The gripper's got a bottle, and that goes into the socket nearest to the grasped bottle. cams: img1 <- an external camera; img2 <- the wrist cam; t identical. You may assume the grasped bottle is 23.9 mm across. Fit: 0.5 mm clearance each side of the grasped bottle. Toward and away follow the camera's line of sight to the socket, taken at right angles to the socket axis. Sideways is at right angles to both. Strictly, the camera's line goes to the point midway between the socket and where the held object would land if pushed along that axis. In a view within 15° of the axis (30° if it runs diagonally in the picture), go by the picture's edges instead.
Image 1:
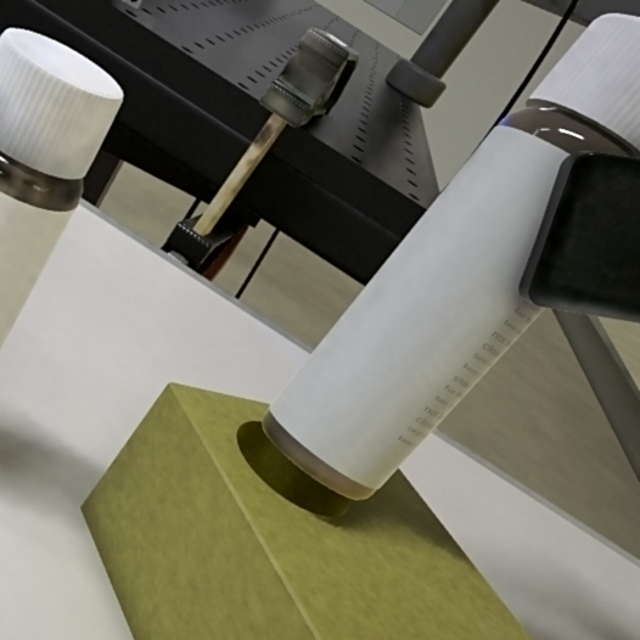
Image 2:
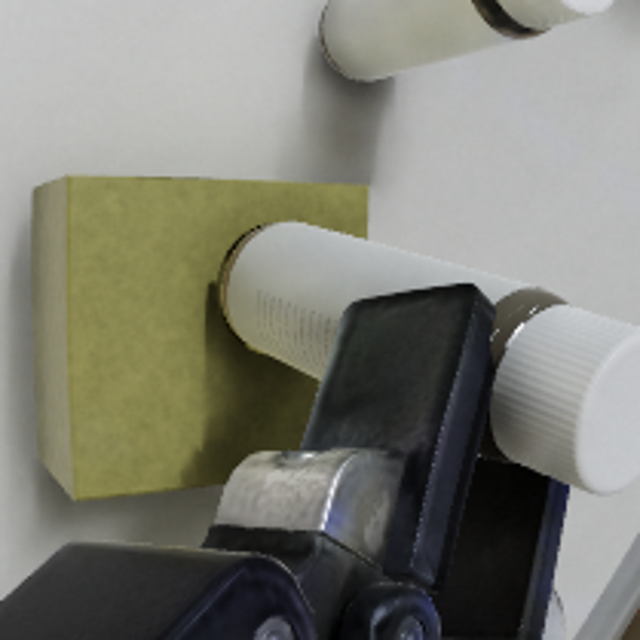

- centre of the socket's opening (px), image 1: [293, 466]
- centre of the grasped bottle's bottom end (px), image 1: [310, 461]
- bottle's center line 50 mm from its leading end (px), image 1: [517, 221]
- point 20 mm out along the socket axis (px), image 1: [364, 387]
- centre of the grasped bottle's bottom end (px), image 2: [273, 284]
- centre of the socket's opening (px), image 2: [278, 289]
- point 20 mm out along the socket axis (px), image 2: [329, 294]
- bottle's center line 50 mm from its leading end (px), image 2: [470, 356]
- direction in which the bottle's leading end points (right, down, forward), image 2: [-0.66, -0.25, 0.71]
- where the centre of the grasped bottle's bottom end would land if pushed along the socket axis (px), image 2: [264, 283]
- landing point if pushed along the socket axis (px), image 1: [296, 477]

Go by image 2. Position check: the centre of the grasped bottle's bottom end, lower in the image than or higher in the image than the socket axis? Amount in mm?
higher, 0.8 mm

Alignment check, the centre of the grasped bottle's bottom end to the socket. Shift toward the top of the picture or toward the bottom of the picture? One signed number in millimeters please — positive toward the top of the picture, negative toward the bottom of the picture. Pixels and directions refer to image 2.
-0.8

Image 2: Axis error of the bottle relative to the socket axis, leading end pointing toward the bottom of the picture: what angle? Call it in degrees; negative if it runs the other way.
-8

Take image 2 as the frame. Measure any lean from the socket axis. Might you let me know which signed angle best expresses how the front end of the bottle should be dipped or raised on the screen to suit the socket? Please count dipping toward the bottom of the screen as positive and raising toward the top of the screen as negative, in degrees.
+8°

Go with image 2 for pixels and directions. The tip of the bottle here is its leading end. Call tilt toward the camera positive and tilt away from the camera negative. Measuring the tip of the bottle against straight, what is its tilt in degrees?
+10°

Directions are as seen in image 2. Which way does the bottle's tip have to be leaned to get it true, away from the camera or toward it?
Away

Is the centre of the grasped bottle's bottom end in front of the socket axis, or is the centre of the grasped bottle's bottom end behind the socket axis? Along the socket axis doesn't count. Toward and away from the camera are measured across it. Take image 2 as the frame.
in front

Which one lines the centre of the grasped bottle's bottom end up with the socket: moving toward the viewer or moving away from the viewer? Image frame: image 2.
away
